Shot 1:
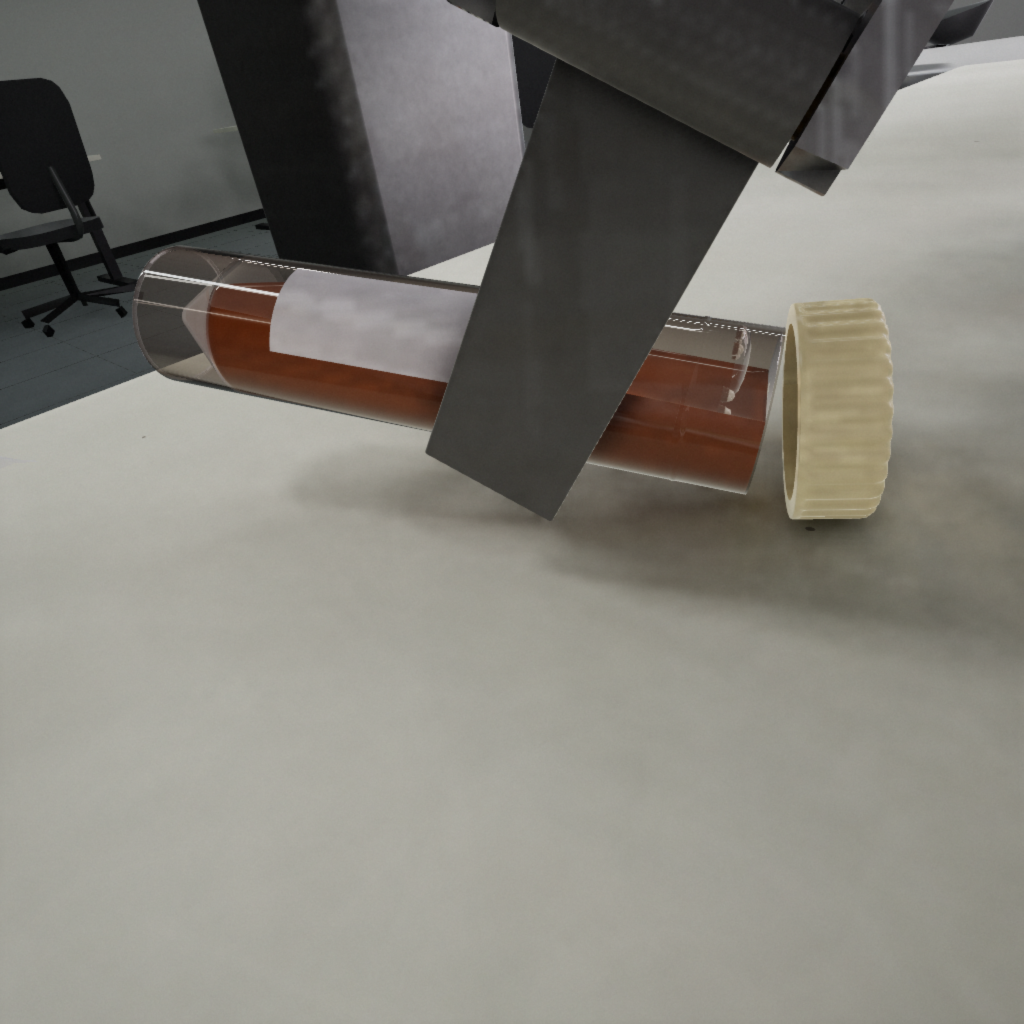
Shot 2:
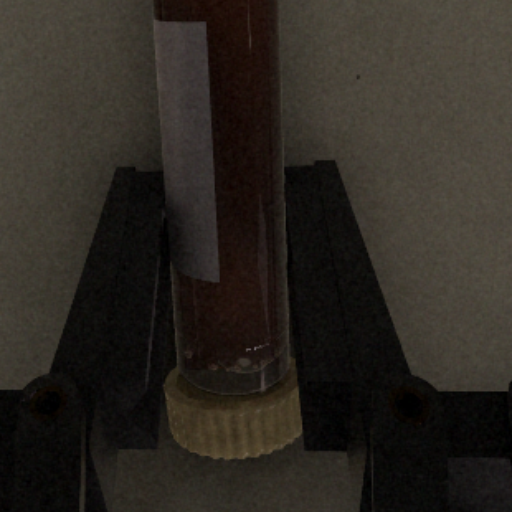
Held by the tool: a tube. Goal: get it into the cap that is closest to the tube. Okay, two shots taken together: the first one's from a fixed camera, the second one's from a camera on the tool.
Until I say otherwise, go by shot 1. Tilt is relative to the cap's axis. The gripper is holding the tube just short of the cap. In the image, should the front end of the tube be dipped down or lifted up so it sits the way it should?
up
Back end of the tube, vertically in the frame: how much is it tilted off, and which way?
12.7°, up
